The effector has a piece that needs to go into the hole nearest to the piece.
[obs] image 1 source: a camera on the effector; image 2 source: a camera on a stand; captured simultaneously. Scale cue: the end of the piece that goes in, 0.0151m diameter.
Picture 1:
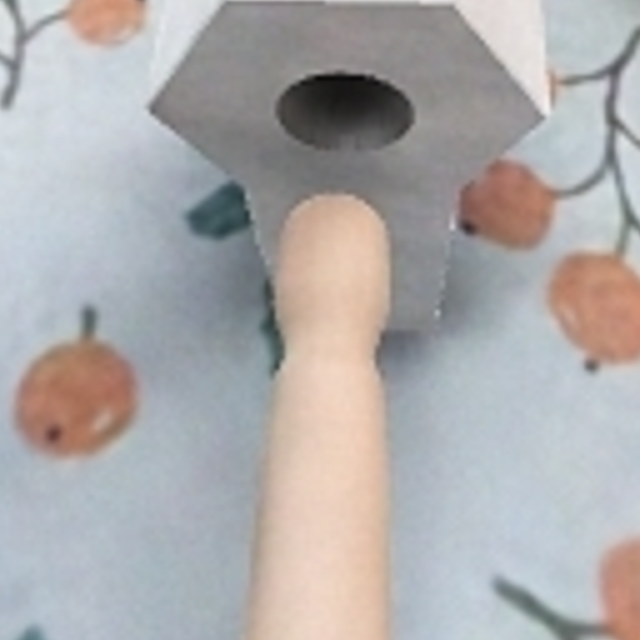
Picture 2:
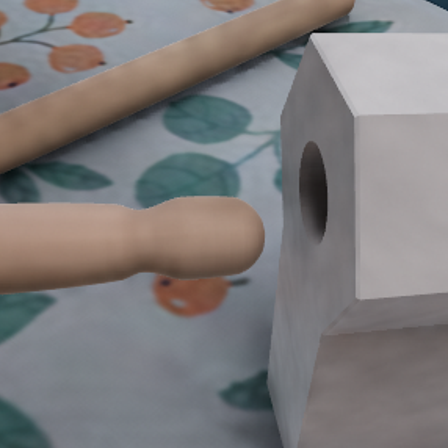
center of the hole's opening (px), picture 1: [344, 114]
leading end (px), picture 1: [335, 200]
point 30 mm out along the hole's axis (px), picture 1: [332, 322]
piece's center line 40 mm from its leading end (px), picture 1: [323, 501]
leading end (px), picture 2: [265, 234]
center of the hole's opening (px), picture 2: [312, 193]
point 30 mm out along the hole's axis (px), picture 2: [143, 202]
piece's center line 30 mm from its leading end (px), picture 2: [100, 243]
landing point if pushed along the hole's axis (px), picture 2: [304, 231]
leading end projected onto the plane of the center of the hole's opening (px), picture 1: [338, 153]

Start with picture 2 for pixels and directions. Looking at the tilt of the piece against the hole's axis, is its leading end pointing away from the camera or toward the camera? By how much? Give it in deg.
away, 2°

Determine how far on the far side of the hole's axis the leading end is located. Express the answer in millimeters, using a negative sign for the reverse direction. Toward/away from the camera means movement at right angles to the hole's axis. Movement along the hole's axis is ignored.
+7

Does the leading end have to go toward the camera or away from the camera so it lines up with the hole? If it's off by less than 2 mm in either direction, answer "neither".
toward

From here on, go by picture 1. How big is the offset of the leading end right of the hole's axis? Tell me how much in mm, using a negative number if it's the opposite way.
-1
